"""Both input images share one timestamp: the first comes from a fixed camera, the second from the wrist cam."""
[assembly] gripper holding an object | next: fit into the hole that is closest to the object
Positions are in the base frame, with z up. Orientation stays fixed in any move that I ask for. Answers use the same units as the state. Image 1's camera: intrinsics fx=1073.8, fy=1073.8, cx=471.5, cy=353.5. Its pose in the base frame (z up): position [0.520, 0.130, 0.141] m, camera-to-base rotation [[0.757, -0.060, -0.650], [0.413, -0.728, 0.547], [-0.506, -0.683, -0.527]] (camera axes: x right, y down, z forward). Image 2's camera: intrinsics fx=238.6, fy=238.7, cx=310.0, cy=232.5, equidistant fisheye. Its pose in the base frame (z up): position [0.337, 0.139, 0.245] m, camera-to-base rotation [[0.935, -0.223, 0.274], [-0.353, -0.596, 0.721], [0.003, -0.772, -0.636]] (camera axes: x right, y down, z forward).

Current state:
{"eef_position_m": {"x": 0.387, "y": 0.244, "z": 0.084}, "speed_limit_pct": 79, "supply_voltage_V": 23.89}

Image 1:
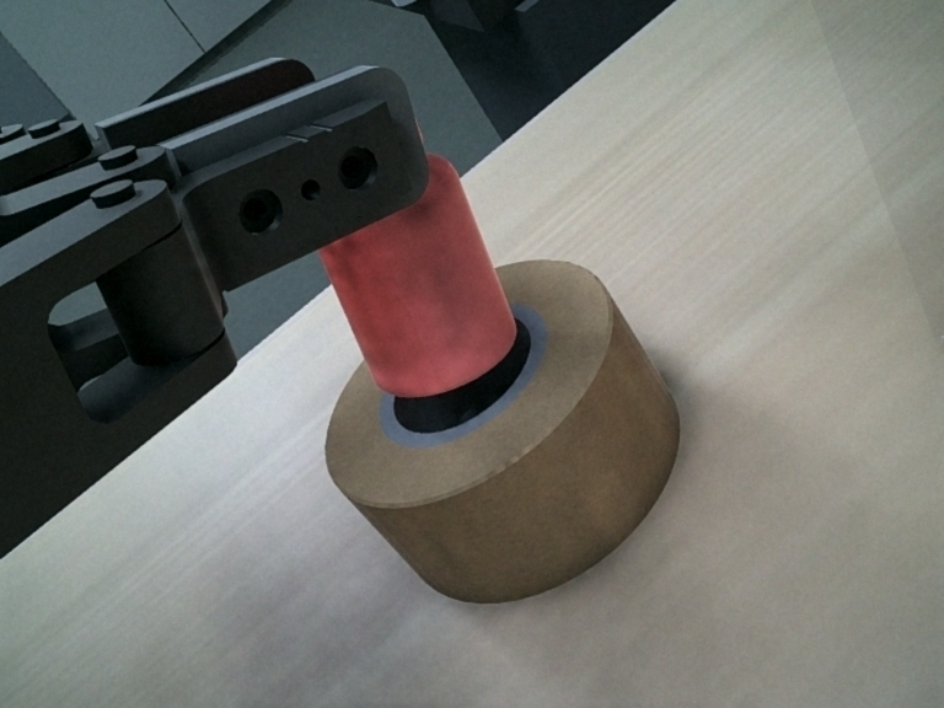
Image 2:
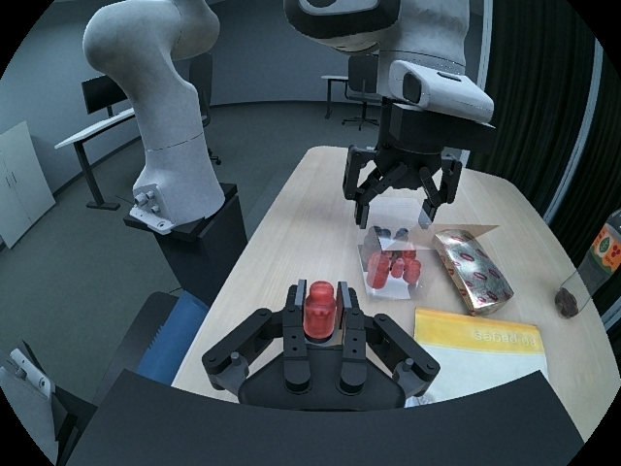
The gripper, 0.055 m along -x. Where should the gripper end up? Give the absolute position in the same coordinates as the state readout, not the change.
{"x": 0.332, "y": 0.244, "z": 0.084}
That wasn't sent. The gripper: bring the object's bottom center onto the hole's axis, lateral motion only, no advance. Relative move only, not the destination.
{"x": 0.000, "y": 0.000, "z": 0.000}
